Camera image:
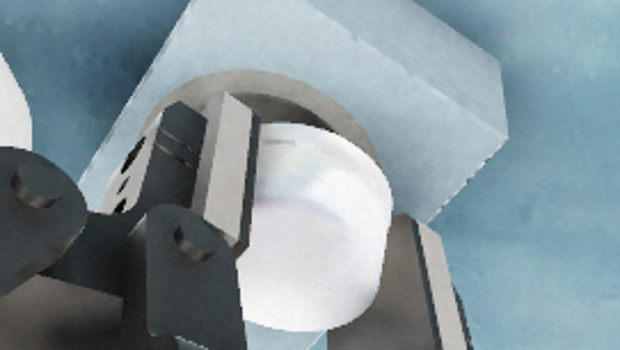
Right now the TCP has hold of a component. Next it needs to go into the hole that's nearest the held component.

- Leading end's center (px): (302, 187)
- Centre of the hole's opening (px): (258, 184)
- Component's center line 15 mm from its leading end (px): (284, 255)
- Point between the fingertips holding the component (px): (294, 225)
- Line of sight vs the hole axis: 34 degrees
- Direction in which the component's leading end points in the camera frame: [0.18, -0.71, 0.69]
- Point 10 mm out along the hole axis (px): (248, 217)
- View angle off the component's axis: 46 degrees
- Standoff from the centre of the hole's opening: 5 mm
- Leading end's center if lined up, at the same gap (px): (253, 199)
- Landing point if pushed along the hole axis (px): (305, 173)
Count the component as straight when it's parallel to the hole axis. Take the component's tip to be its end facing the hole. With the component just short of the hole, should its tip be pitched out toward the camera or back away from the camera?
Back away from the camera
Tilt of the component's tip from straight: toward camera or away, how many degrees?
Toward, 12°
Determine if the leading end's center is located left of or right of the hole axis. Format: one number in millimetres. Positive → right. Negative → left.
7
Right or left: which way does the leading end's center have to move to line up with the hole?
Left
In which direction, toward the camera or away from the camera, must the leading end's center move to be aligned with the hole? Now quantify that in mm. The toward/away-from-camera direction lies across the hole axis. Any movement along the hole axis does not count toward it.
Away, 5 mm
